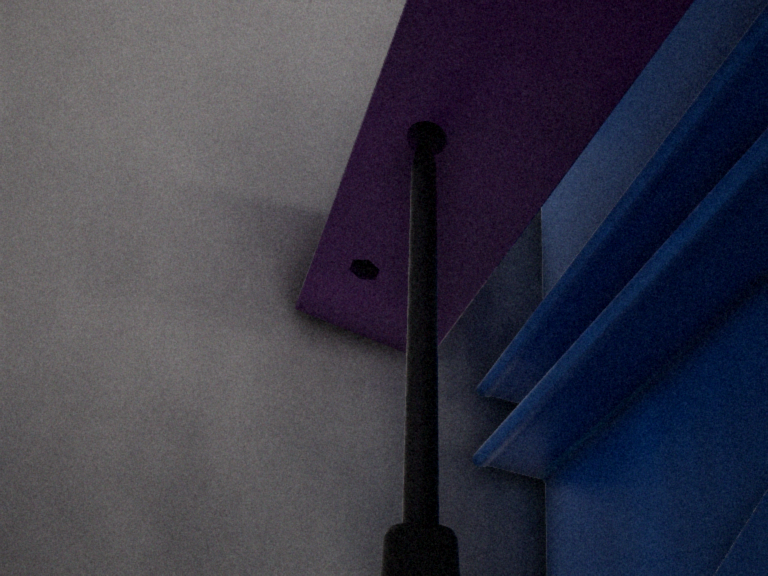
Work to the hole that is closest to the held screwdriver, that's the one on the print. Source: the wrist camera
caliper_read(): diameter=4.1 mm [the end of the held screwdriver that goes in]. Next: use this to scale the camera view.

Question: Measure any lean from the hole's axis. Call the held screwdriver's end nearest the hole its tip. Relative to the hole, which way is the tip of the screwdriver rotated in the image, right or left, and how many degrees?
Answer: Left, 12 degrees
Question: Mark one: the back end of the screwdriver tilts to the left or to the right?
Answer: right
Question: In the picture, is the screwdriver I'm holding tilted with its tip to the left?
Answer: Yes
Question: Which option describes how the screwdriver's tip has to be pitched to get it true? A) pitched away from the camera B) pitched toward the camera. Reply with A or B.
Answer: A
